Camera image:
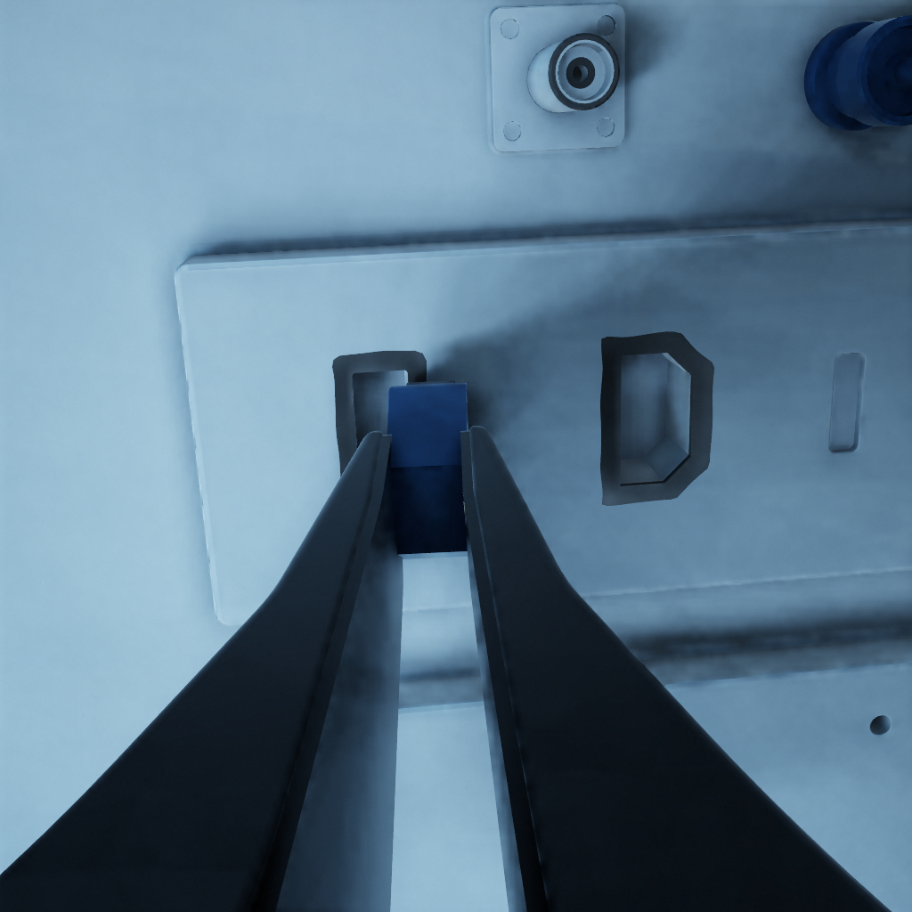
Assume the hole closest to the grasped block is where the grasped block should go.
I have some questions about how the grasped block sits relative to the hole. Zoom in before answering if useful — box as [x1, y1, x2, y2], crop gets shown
[320, 260, 630, 570]
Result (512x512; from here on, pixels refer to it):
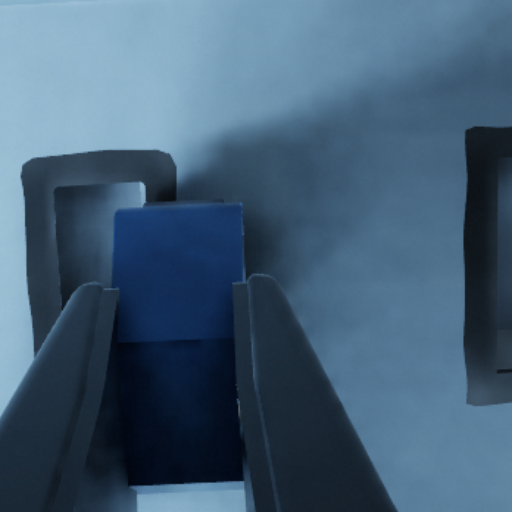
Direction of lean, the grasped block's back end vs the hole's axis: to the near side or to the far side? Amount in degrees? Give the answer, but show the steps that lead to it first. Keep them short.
If it were straight, the grasped block would be seen about 18° from end-on
It's seen about 14° from end-on
Its back end leans 18 - 14 = 4° to the near side, so its leading end points to the far side
Answer: near side, 4°
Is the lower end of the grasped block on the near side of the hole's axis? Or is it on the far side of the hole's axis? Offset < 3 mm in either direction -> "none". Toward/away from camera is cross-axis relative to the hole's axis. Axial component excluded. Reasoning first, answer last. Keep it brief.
Leading end at [189, 314], hole at [106, 300]
Gap along the axis ≈ 2.9 mm
Pushed straight in, it lands at [186, 304]
Its miss has a component of 19.9 px to the far side
Scale that way ≈ 11.83 px/mm
Offset = 19.9 / 11.83 = 1.7 mm
Answer: none
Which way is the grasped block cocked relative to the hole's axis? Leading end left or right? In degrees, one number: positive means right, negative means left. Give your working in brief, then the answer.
Leading end at [189, 314]
20 mm back along its center line: [183, 384]
If it were straight, that would be at [214, 399]
The difference has a component of 27.1 px left
At about 14.64 px/mm, that's 27.1 / 14.64 = 1.9 mm
Its back end leans asin(1.9 / 20) = 5° that way, so its leading end points right
Answer: 5
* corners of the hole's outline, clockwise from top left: [51, 185], [146, 180], [158, 410], [67, 416]
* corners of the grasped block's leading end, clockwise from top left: [143, 202], [223, 198], [234, 423], [157, 426]
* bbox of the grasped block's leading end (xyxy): [143, 198, 234, 426]
